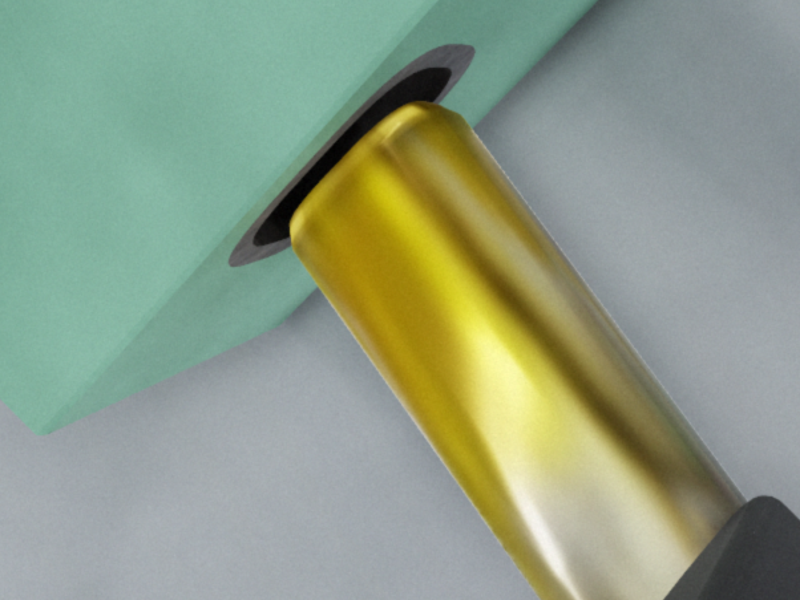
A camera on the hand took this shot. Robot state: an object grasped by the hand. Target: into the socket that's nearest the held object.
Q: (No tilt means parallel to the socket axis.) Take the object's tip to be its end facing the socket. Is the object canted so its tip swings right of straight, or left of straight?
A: Right
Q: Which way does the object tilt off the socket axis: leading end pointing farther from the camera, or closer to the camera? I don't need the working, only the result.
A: farther
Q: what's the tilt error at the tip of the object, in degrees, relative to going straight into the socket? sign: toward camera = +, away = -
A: -12°
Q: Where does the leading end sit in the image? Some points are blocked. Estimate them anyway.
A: [363, 165]
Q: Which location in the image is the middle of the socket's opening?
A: [352, 158]
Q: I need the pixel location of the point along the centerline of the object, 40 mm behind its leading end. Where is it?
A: [609, 505]
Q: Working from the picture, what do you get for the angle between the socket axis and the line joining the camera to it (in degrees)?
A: 76 degrees
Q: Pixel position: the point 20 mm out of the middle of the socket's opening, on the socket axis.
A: [495, 316]
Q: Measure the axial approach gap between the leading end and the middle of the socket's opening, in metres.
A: 0.001 m
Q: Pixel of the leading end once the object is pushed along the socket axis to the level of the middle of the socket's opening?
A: [355, 156]
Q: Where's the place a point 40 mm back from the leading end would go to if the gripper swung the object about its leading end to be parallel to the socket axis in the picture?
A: [639, 471]
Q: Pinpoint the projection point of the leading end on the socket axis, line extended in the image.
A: [360, 167]
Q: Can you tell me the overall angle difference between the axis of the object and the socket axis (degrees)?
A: 13 degrees
